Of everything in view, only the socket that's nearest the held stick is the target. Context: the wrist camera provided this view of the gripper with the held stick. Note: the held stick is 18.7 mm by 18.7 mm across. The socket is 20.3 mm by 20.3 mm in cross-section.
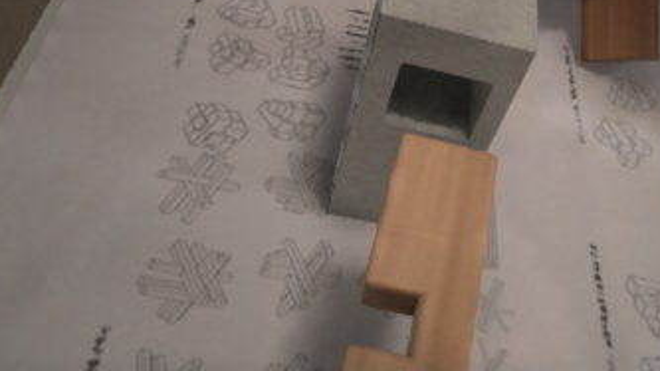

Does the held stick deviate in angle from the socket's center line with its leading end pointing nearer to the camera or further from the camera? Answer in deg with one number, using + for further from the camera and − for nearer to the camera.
-1.3
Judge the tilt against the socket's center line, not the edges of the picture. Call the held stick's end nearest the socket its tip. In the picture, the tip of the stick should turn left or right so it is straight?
left
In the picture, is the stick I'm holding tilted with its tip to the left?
No
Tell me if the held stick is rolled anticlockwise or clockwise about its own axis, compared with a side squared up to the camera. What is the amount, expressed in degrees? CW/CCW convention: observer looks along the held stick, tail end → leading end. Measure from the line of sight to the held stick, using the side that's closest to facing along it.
Clockwise, 3.7°
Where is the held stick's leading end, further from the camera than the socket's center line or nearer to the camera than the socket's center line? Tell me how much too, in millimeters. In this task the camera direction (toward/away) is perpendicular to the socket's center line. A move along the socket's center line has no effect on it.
Nearer, 4.4 mm
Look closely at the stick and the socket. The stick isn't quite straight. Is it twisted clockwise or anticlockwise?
anticlockwise
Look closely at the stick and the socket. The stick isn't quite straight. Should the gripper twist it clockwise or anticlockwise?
clockwise
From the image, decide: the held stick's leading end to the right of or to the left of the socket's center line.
Right
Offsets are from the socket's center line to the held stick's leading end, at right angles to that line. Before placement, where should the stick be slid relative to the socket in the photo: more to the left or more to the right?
It should be slid more to the left.
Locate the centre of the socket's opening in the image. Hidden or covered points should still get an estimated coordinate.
(436, 104)
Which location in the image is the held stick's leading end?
(442, 169)
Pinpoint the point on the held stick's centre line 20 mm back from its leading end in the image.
(424, 260)
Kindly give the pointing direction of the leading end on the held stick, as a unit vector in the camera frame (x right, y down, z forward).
[0.12, -0.72, 0.68]
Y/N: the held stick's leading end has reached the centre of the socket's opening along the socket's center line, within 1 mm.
No
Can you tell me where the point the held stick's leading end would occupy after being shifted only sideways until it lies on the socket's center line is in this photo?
(428, 181)
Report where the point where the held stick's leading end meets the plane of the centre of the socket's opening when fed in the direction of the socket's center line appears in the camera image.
(450, 91)
